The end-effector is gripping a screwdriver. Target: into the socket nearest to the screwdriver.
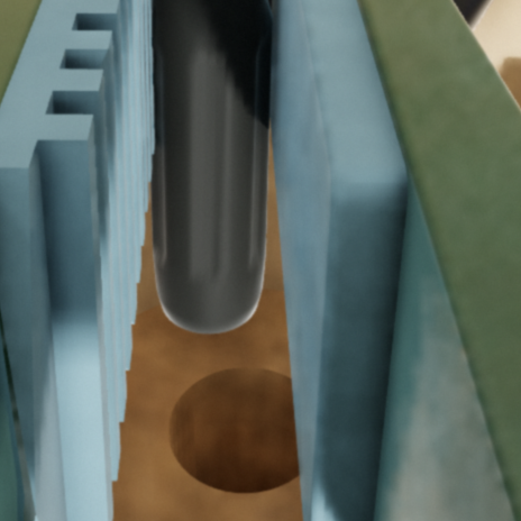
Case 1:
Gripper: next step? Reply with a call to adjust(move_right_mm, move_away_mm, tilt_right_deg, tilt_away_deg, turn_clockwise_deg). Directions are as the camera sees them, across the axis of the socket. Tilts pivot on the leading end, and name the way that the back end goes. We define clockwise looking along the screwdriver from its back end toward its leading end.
adjust(3.2, -4.9, -1, 1, 0)
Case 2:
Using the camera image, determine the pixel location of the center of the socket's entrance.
(245, 425)
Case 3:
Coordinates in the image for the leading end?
(209, 305)
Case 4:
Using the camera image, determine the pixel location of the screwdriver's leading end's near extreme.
(209, 343)
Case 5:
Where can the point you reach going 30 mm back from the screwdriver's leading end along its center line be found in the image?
(208, 27)
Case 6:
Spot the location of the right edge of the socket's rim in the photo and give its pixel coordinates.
(323, 423)
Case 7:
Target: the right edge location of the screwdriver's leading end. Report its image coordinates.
(259, 305)
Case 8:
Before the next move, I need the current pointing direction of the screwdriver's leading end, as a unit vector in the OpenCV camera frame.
[-0.02, 0.89, 0.46]
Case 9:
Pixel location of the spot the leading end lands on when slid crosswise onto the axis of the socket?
(244, 342)
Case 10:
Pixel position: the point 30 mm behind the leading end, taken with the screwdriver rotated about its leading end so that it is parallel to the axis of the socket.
(201, 24)
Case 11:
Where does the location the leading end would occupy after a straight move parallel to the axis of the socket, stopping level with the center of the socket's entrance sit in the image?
(212, 387)
